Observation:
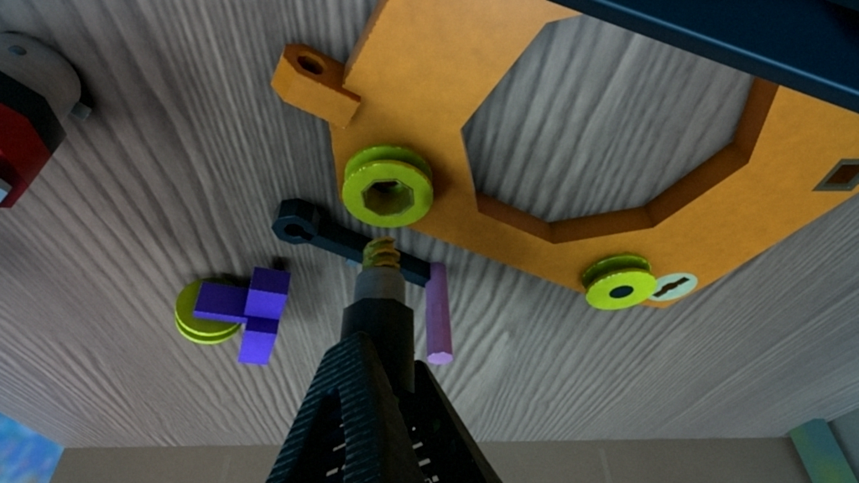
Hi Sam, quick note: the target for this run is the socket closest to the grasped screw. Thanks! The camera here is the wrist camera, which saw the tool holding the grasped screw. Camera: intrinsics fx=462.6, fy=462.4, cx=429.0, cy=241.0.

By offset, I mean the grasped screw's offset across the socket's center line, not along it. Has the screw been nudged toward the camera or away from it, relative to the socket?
Toward it
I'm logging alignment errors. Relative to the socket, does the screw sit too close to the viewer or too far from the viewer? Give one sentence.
It sits too close to the viewer.
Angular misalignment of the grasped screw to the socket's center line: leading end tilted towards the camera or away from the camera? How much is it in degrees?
0°
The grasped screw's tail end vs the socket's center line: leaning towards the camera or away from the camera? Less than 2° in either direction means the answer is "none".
none
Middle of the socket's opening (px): [388, 199]
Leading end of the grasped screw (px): [382, 244]
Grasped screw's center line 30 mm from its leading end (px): [378, 322]
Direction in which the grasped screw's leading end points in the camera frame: [-0.03, -0.77, 0.64]
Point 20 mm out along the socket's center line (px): [386, 240]
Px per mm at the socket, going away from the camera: 1.9
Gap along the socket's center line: 24 mm
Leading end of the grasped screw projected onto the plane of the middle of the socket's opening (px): [384, 193]
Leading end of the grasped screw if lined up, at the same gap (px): [386, 249]
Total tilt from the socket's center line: 1°
